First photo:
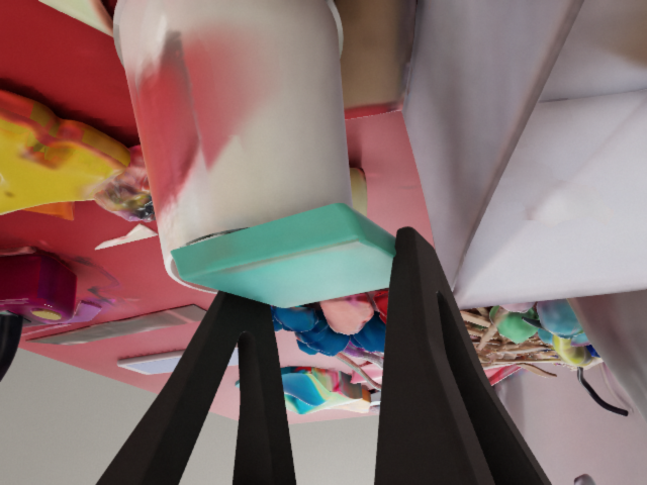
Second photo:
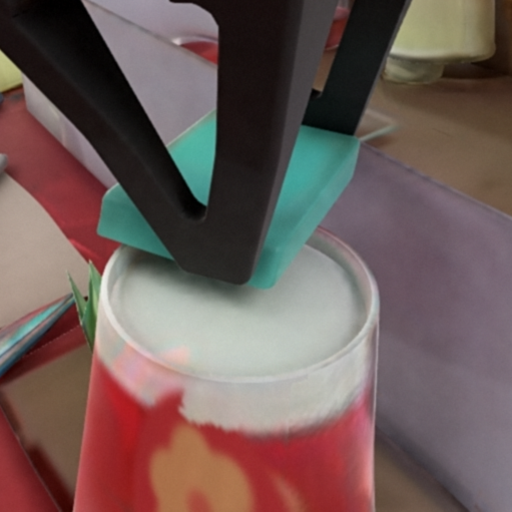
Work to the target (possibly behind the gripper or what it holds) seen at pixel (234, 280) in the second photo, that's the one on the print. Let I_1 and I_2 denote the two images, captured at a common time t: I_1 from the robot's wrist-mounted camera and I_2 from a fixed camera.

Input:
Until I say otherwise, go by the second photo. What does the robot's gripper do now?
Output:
Move the held block 22 mm closer to the camera. Then slide it straight in.

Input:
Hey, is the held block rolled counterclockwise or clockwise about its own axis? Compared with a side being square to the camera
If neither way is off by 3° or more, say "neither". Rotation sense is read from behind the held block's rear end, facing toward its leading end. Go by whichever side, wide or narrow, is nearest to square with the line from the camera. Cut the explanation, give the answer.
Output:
clockwise
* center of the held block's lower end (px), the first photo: [297, 249]
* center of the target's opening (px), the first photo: [262, 266]
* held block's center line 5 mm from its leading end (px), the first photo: [298, 268]
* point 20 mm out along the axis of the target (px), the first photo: [266, 337]
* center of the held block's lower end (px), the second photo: [230, 204]
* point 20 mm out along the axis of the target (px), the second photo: [232, 192]
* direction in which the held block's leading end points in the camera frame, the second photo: [0.09, 0.89, 0.46]
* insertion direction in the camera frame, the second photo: [0.06, 0.90, 0.43]
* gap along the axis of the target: 4 mm
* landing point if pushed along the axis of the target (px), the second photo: [230, 218]
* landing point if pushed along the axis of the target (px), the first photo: [296, 235]

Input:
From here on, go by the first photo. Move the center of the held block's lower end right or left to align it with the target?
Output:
left

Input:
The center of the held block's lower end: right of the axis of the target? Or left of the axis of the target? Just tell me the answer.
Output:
right
